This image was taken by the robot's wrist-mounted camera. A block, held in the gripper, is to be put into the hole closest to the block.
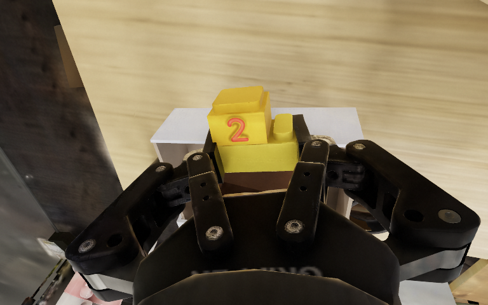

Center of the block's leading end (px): (260, 157)
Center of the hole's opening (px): (249, 205)
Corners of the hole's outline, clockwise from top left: (222, 181), (284, 196), (281, 233), (210, 216)
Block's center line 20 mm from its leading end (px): (257, 130)
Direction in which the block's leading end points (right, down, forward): [0.14, 0.85, 0.51]
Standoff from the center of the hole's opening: 43.5 mm
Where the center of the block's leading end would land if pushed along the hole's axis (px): (249, 200)
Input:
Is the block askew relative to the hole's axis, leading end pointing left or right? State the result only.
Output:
Right
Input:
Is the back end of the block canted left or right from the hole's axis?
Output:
Left
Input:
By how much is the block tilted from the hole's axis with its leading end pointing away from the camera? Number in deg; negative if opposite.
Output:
-6
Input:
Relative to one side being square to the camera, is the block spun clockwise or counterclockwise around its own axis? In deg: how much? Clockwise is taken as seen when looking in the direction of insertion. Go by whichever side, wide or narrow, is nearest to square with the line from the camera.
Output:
10° clockwise
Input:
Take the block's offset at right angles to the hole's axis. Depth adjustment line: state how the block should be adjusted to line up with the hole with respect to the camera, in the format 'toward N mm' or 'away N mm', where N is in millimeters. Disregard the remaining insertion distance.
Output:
toward 4.8 mm
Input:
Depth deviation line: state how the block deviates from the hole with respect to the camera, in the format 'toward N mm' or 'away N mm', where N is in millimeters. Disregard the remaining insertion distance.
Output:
away 4.8 mm
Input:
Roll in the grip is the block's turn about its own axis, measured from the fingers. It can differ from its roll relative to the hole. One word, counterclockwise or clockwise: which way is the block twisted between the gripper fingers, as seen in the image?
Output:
clockwise
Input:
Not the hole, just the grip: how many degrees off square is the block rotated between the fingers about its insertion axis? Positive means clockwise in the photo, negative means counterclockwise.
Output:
7°
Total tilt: 19°
